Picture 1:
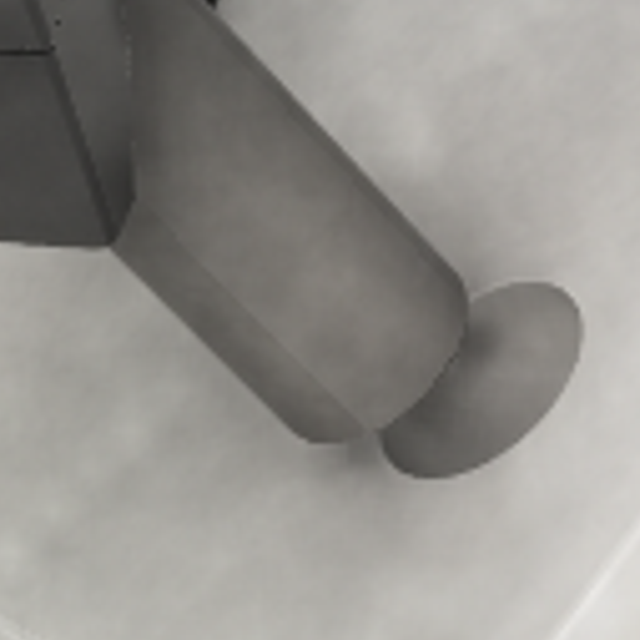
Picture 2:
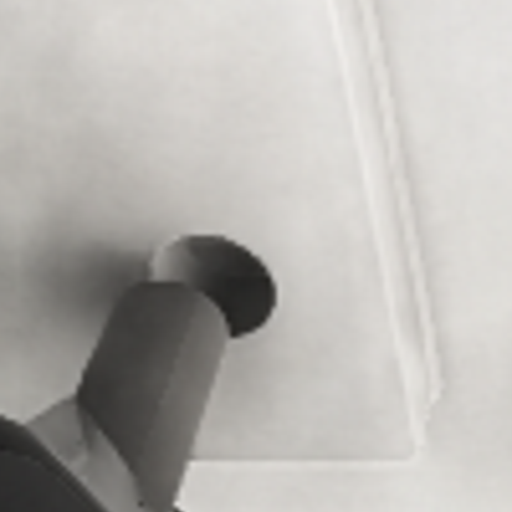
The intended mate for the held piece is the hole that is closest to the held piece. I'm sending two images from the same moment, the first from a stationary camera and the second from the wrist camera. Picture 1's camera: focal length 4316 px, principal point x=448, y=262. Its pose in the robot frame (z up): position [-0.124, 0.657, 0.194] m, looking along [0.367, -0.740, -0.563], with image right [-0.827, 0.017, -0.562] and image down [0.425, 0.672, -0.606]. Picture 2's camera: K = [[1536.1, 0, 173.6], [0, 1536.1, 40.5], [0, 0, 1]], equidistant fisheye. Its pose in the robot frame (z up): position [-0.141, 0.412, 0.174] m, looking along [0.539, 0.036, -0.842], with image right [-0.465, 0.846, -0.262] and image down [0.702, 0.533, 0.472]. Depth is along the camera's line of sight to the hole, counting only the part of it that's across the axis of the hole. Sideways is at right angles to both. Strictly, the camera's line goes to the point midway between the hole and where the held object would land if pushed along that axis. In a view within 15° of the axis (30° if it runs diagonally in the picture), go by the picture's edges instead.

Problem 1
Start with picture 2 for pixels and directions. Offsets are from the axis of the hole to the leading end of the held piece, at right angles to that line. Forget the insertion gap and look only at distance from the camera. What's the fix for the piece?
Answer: Move it toward the camera.

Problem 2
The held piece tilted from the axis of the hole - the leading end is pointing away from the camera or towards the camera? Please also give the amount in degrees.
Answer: Away, 0.5 degrees

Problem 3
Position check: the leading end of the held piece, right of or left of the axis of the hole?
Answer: Left

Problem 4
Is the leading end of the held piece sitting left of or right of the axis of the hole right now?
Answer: Left
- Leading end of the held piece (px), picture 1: x=375, y=353
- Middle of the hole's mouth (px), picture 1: x=478, y=377
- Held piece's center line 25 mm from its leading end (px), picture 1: x=164, y=133
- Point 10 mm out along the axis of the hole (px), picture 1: x=396, y=290
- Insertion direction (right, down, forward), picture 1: [0.56, 0.61, 0.56]
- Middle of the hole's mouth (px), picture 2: x=212, y=288
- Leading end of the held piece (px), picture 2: x=170, y=325
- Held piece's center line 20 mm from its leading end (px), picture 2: x=131, y=427
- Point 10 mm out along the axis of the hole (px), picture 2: x=193, y=335
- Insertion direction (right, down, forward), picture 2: [0.26, -0.47, 0.84]
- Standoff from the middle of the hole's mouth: 4.3 mm
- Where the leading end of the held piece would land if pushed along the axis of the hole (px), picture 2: x=178, y=305
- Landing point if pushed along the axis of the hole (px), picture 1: x=411, y=390
